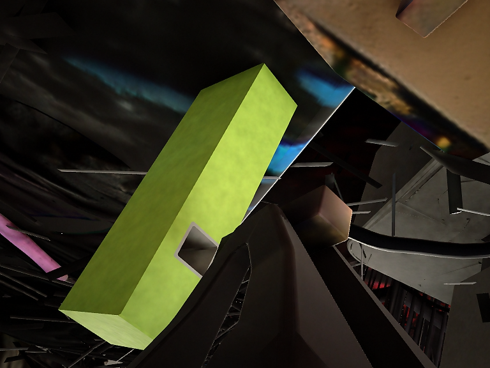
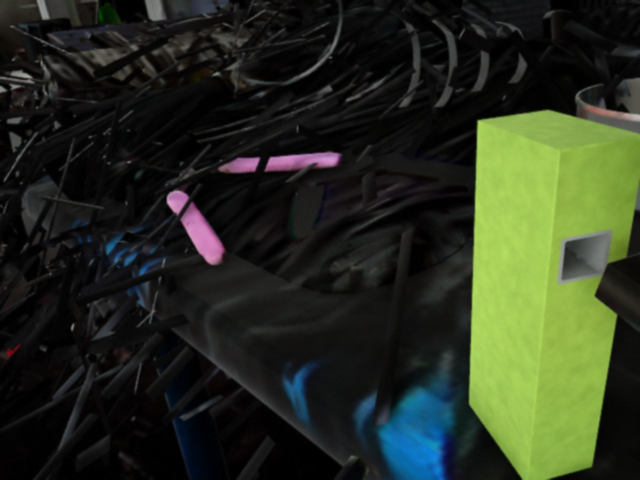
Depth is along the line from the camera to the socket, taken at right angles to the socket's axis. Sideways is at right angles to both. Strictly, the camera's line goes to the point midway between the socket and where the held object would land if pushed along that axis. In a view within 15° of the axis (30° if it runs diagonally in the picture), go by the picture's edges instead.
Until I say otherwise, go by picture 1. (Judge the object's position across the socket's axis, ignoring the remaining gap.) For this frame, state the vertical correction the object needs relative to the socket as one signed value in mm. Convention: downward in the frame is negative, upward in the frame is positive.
+3.5 mm
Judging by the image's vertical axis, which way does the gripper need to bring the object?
Up
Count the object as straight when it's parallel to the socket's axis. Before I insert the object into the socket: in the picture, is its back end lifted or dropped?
Lifted
